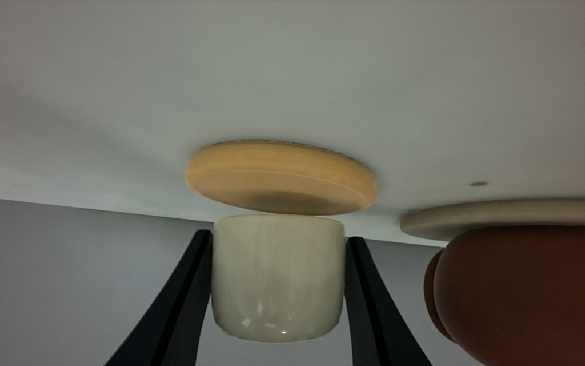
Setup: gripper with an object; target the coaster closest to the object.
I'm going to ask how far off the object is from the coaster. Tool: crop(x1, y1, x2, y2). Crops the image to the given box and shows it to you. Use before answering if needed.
crop(60, 36, 390, 366)
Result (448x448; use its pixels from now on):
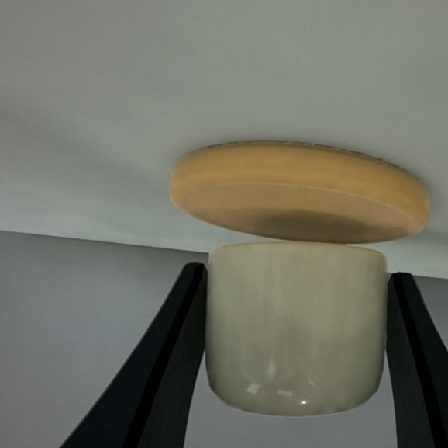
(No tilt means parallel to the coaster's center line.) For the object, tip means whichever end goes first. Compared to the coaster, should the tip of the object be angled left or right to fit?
Right.
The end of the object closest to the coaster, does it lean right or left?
It leans left.
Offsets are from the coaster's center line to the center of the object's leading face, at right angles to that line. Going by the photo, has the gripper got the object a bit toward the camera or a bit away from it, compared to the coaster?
A bit away from the camera, 11.5 mm.
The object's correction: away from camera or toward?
Toward the camera.
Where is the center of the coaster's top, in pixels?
x=299, y=218
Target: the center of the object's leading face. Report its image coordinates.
x=299, y=255
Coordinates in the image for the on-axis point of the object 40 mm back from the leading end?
x=293, y=395
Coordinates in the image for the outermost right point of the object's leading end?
x=384, y=258
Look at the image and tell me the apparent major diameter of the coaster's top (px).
261 px
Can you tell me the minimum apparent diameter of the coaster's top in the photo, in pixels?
67 px
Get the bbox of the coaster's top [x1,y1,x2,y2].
[169, 170, 429, 242]
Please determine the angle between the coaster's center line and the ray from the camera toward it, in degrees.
76 deg
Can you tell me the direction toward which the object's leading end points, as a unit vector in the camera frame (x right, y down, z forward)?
[0.03, -0.96, 0.29]
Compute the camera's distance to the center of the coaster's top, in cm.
10.3 cm
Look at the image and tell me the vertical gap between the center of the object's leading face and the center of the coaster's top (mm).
9.6 mm
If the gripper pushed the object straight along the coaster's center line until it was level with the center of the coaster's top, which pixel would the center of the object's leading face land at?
x=302, y=226
